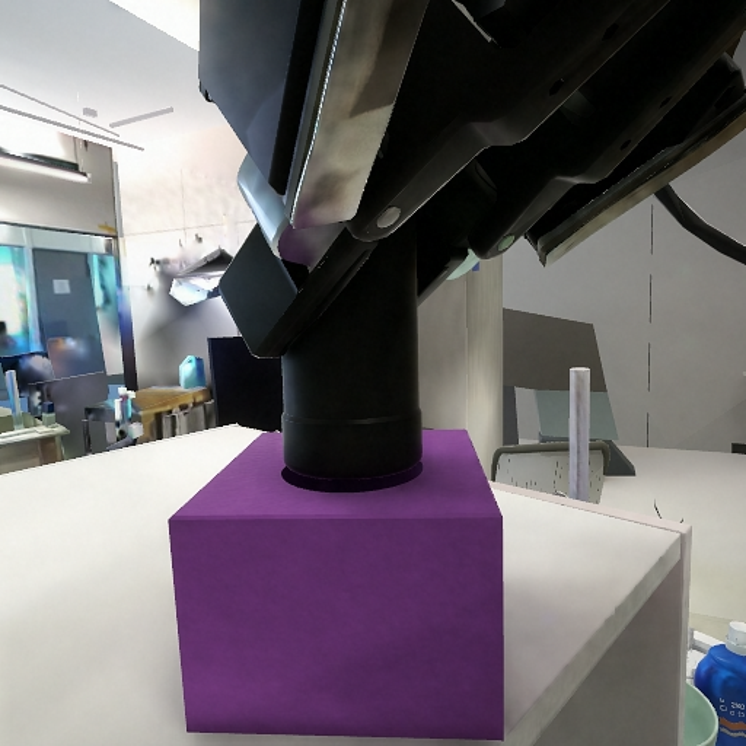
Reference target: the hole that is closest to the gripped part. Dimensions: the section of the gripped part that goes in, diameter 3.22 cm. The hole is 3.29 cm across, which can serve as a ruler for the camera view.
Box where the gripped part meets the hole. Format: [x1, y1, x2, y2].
[200, 250, 530, 580]
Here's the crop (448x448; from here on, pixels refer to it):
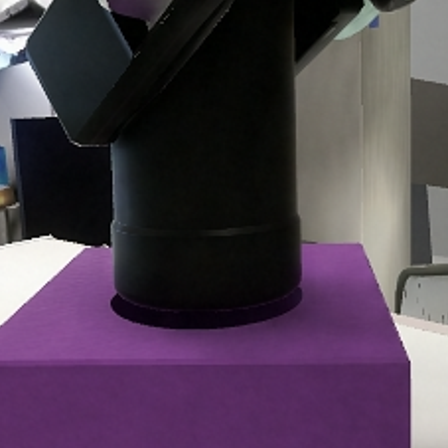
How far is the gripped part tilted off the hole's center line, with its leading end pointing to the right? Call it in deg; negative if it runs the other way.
-1
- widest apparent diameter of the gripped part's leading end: 185 px
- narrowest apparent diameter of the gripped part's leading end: 45 px
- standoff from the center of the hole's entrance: 0.001 m
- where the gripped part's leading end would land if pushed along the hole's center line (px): (208, 296)
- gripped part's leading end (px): (208, 290)
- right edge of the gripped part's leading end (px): (300, 286)
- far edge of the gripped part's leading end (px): (207, 270)
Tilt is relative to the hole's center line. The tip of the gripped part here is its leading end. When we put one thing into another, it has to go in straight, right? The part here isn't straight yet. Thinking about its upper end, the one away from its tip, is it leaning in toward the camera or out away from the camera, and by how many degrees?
Out away from the camera, 3 degrees.
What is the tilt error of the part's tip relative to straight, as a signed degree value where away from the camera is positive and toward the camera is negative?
-3°
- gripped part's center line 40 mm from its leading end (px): (201, 52)
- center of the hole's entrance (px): (207, 295)
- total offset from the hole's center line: 0.000 m
